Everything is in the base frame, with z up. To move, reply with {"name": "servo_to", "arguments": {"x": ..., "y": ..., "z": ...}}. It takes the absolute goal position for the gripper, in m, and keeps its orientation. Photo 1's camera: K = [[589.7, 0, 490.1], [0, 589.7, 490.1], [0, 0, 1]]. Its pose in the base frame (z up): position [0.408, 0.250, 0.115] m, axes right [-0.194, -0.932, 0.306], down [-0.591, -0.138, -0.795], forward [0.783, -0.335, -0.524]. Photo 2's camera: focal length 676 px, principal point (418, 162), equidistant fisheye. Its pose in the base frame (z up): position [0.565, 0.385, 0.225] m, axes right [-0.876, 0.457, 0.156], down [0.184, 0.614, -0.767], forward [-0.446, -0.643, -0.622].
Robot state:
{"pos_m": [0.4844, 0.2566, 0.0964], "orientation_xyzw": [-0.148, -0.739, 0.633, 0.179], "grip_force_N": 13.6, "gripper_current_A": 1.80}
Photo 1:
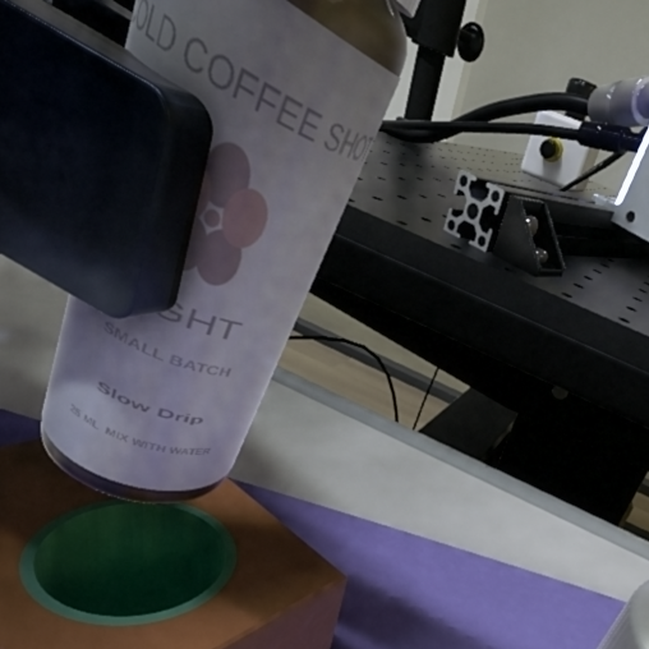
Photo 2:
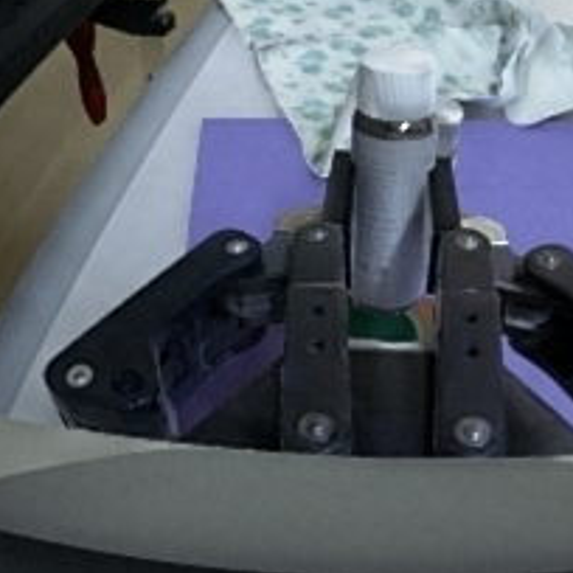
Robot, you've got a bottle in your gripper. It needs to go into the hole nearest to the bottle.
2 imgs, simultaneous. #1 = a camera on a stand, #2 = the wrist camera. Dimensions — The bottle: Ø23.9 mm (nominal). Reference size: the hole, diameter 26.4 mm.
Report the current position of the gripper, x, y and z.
[0.4844, 0.2566, 0.0964]
